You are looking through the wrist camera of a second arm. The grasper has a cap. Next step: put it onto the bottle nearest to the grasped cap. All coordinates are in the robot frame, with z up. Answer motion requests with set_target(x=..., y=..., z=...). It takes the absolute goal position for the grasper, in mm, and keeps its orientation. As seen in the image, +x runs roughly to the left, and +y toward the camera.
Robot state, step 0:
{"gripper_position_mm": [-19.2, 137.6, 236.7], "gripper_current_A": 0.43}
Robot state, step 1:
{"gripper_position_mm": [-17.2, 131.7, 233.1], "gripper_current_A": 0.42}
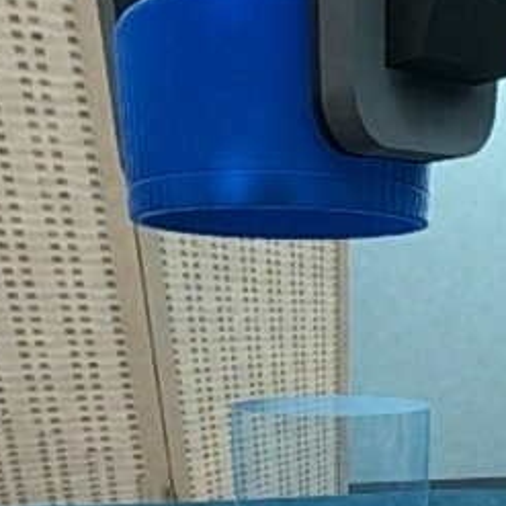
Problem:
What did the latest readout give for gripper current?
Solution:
0.42 A
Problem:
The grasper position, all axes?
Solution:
[-17.2, 131.7, 233.1]
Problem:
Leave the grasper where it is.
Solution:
set_target(x=-17.2, y=131.7, z=233.1)
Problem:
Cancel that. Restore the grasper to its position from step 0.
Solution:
set_target(x=-19.2, y=137.6, z=236.7)
